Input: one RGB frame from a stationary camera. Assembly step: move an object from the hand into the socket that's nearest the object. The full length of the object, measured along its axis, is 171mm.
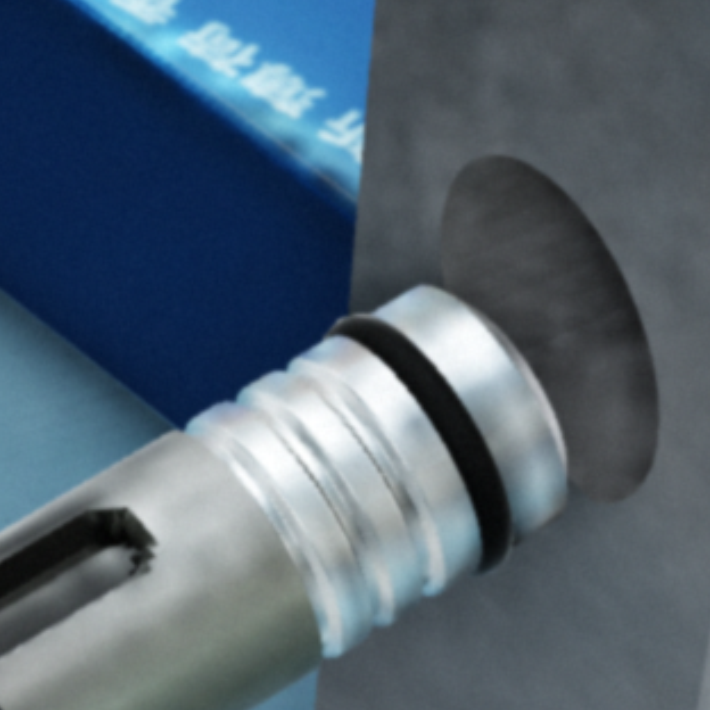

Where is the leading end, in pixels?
(503, 393)

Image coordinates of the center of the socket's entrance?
(547, 331)

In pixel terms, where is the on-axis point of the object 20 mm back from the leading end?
(244, 550)

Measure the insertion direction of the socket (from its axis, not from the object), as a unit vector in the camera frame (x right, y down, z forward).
[0.78, -0.37, 0.51]

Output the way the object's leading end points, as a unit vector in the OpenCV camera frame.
[0.78, -0.50, 0.38]

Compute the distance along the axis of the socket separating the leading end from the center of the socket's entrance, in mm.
3.0

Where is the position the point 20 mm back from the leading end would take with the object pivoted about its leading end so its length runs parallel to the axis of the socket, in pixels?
(240, 509)

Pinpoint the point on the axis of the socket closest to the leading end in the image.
(508, 348)

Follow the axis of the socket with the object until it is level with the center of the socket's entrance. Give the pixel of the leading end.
(542, 376)

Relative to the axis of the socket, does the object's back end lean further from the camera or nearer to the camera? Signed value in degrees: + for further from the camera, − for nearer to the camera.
8.0

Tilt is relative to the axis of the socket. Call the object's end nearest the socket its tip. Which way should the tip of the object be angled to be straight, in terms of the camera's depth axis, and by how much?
Away from the camera, 8.0°

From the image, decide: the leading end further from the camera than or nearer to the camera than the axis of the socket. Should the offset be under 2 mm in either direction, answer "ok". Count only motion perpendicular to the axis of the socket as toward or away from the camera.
further

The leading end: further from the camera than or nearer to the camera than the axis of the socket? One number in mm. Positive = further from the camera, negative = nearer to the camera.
3.1

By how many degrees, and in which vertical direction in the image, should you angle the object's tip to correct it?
7.1° down

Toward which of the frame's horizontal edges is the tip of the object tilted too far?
Toward the top edge

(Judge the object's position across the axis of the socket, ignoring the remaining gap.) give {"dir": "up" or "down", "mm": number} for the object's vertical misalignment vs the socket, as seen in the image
{"dir": "down", "mm": 2.5}
